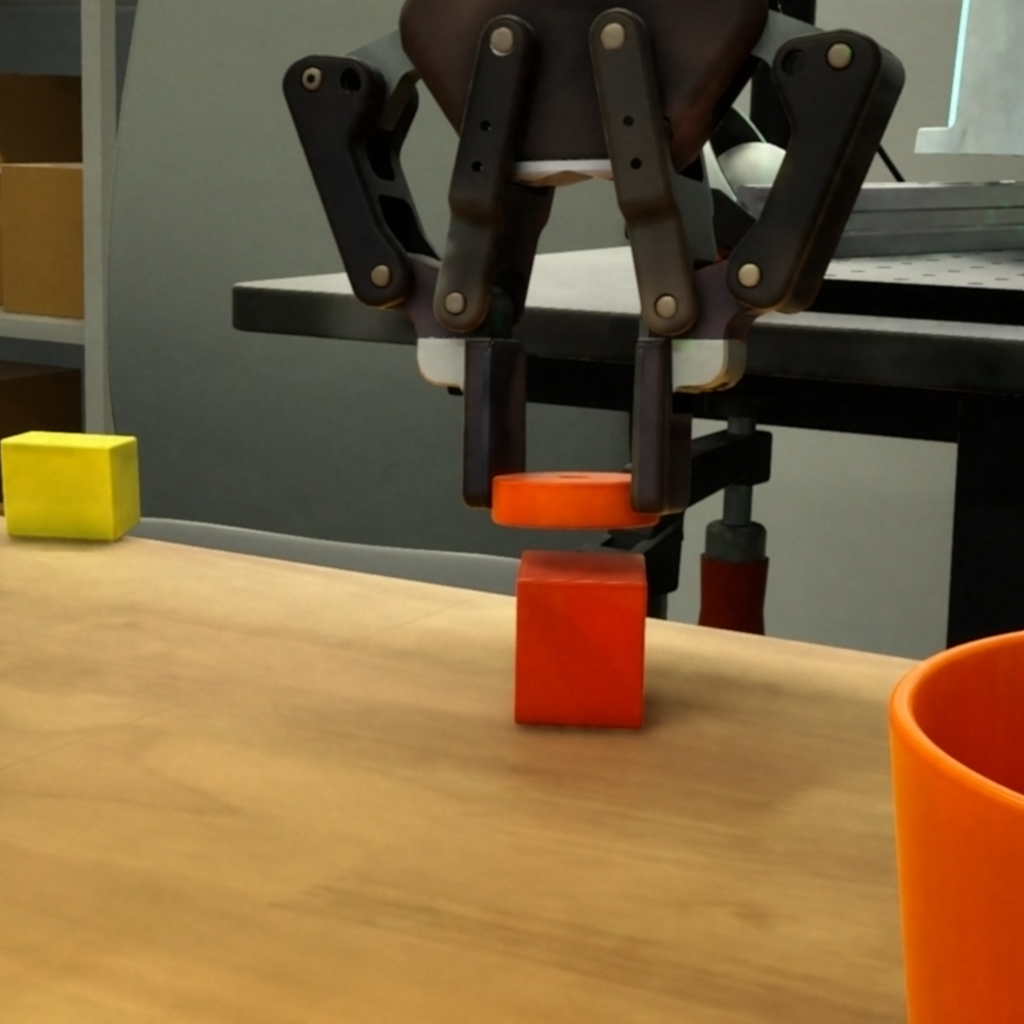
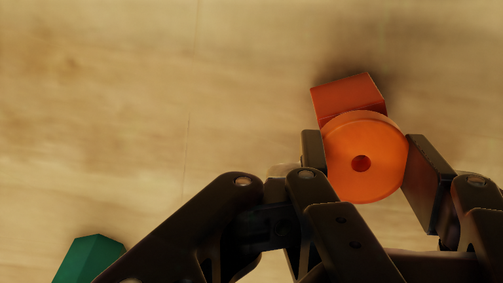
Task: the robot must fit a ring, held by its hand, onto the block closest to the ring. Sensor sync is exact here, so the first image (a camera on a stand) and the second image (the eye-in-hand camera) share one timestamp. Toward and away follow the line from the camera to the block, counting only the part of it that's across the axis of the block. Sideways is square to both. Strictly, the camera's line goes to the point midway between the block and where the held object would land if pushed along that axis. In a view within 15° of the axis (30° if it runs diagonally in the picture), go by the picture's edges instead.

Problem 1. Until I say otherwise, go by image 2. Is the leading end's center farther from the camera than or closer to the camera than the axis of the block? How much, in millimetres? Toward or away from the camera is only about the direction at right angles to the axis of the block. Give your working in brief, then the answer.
Image 2: leading end at x=358, y=152, block at x=358, y=142
Image 1: leading end at x=575, y=522, block at x=582, y=565
Let g be the gap along the axis, d the offset away from image 2's camera, and s the offset to the right in image 2
s ≈ -1.7 mm
In image 2 it looks 3.6 mm out along the axis: 0.54 g + 0.84 d + 0.01 s = 3.6
In image 1 it looks 9.4 mm out along the axis: 0.98 g - 0.21 d + 0.02 s = 9.4
Solving: g = 9.3 mm, d = -1.7 mm
Answer: closer, 1.7 mm
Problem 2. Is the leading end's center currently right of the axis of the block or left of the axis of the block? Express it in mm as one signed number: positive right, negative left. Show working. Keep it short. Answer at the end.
Leading end at x=358, y=152, block at x=358, y=142
Gap along the axis ≈ 9.3 mm
Pushed straight on, it lands at x=353, y=141
Its miss has a component of 4.1 px left
Scale that way ≈ 2.43 px/mm
Offset = 4.1 / 2.43 = 1.7 mm
Answer: -1.7
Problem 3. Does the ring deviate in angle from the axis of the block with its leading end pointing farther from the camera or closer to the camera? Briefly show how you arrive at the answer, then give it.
Leading end at x=358, y=152
10 mm back along its center line: x=362, y=164
If it were straight, that would be at x=363, y=166
The difference has a component of 2.4 px closer to the camera
At about 2.15 px/mm, that's 2.4 / 2.15 = 1.1 mm
Its rear end leans asin(1.1 / 10) = 6° that way, so its leading end points farther from the camera
Answer: farther
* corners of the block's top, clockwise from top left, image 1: x=521, y=547, x=644, y=552, x=647, y=583, x=516, y=579
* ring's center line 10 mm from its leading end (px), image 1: x=576, y=477
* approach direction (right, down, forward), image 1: [-0.03, 0.98, 0.19]
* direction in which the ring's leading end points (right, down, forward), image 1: [-0.01, 1.00, 0.08]
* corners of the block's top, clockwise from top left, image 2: x=316, y=119, x=385, y=99, x=398, y=164, x=334, y=181
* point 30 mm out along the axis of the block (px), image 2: x=376, y=184
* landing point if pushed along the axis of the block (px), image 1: x=574, y=563
